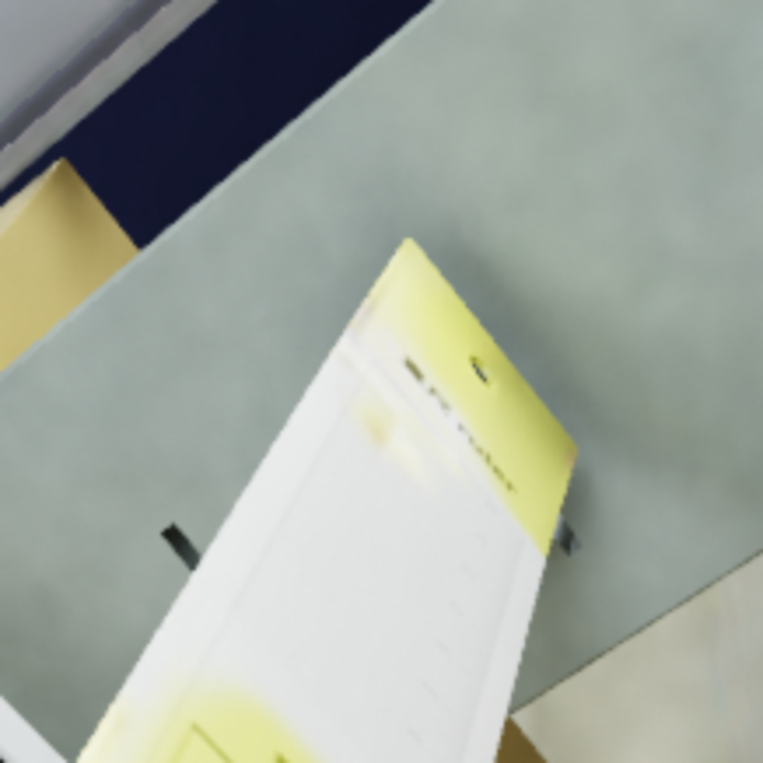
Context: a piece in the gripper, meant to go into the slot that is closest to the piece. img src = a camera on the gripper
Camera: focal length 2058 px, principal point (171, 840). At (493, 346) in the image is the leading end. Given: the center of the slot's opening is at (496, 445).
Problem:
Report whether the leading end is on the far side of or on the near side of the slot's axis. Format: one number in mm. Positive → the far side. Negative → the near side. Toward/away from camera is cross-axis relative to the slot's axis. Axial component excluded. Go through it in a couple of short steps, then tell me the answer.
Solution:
Leading end at (493, 346), slot at (496, 445)
Gap along the axis ≈ 6.0 mm
Pushed straight in, it lands at (497, 336)
Its miss has a component of 102.2 px to the near side
Scale that way ≈ 7.09 px/mm
Offset = 102.2 / 7.09 = 14.4 mm
Final answer: -14.4
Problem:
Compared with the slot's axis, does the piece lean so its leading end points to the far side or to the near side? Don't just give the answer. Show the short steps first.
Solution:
Leading end at (493, 346)
50 mm back along its center line: (441, 475)
If it were straight, that would be at (448, 445)
The difference has a component of 30.2 px to the far side
At about 8.43 px/mm, that's 30.2 / 8.43 = 3.6 mm
Its rear end leans asin(3.6 / 50) = 4° that way, so its leading end points to the near side
Final answer: Near side
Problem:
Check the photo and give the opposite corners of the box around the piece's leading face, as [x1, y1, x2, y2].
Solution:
[404, 240, 578, 449]
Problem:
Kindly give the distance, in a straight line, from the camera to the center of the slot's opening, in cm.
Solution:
30.2 cm
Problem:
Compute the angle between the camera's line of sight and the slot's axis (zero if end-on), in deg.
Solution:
16
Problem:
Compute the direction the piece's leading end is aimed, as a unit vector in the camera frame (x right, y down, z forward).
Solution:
[0.25, -0.50, 0.83]
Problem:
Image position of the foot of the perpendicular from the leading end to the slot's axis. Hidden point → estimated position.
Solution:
(492, 457)
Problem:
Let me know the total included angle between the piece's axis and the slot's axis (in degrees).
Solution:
4
